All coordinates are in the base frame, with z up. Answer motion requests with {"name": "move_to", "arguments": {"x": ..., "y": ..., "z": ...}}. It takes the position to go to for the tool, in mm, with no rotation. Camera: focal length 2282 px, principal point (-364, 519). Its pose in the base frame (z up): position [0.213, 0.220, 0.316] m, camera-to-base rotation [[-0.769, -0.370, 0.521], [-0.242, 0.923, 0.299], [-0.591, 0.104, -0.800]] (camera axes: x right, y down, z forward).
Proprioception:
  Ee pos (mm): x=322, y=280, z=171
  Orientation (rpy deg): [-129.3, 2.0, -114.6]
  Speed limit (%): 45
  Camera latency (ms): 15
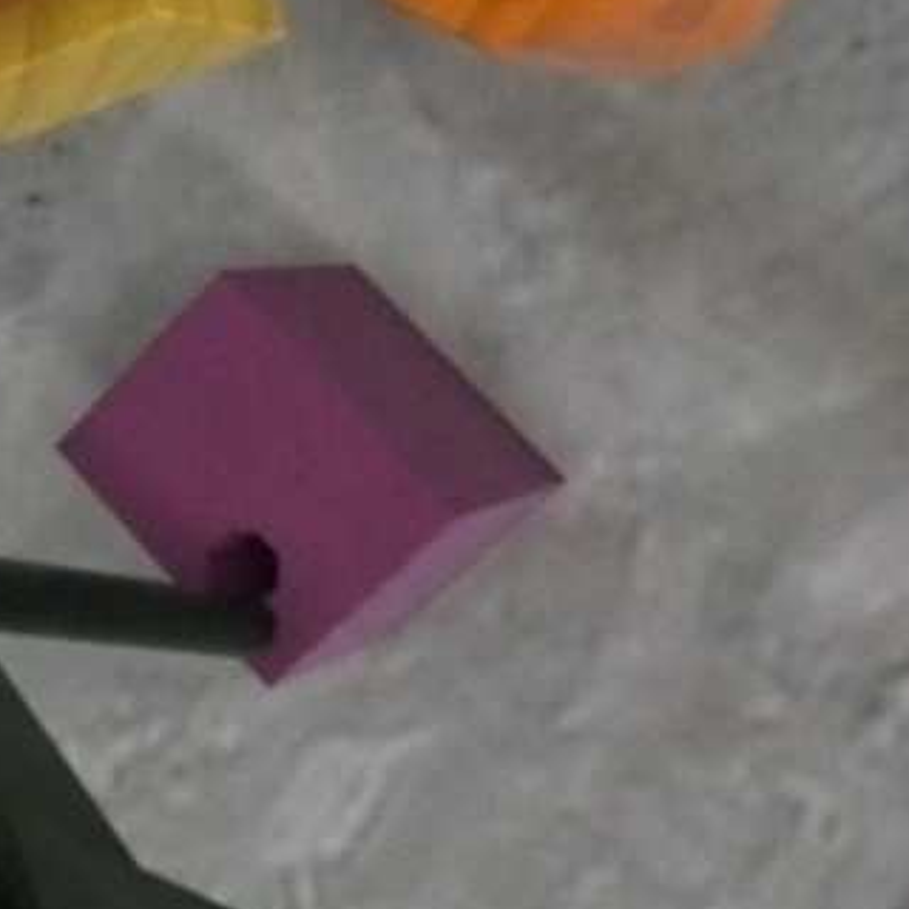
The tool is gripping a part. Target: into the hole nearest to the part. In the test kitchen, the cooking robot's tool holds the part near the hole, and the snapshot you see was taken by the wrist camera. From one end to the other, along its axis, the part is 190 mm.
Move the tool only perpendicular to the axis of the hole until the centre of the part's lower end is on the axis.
{"name": "move_to", "arguments": {"x": 326, "y": 274, "z": 171}}
